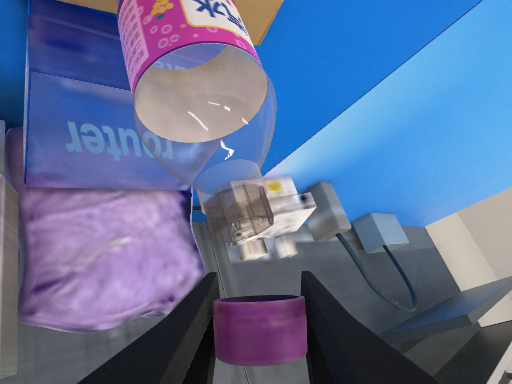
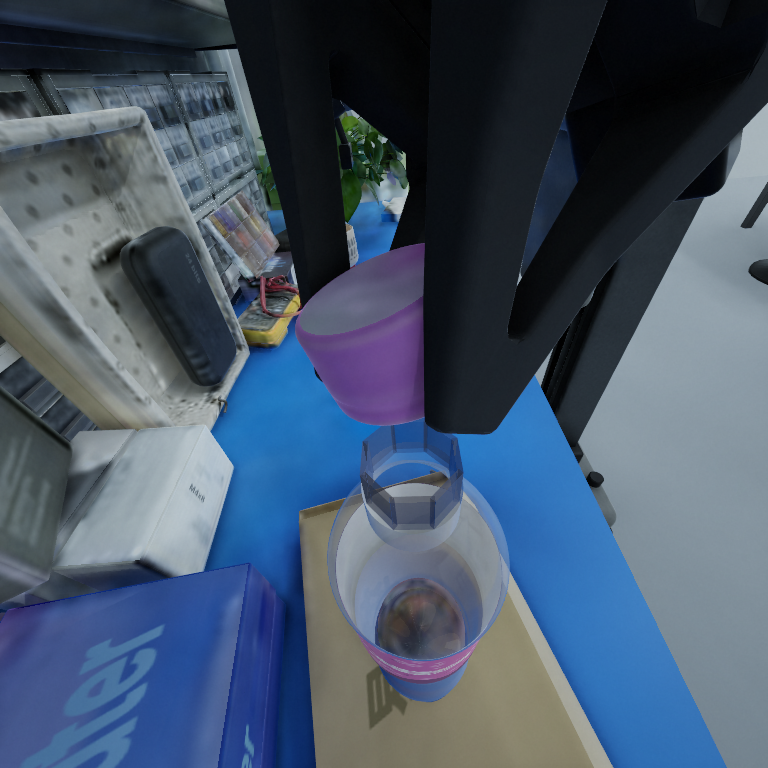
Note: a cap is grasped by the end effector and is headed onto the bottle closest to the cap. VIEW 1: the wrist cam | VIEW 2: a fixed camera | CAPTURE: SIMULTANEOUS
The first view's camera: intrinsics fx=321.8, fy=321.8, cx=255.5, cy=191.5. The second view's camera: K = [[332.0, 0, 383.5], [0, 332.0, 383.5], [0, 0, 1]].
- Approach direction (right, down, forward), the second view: [0.08, 0.73, 0.68]
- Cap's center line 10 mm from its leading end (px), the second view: x=388, y=321

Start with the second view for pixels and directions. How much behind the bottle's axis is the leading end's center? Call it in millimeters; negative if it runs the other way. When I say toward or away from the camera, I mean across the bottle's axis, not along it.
3.3
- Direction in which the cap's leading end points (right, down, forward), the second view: [0.39, 0.71, 0.58]
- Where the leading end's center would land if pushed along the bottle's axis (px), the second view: x=411, y=444
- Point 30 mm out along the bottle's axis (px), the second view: x=405, y=354
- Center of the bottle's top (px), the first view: x=243, y=229
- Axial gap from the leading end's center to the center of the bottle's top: 24.8 mm

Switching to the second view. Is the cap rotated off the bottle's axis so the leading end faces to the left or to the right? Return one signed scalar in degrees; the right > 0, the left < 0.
18

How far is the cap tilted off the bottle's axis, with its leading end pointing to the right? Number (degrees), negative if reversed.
18
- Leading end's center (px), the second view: x=408, y=364
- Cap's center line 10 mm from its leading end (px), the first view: x=260, y=330
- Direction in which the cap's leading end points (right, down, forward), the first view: [-0.04, -0.97, 0.24]
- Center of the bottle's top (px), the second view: x=410, y=455
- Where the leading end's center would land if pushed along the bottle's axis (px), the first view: x=238, y=229
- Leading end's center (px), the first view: x=259, y=298
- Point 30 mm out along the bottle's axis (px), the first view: x=269, y=312

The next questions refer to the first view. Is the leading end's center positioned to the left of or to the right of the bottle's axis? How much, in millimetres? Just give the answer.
2.0 mm left

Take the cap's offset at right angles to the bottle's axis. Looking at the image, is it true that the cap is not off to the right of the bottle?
Yes

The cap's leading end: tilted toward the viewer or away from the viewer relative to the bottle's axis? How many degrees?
11 deg toward

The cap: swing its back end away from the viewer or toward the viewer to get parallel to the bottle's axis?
Toward
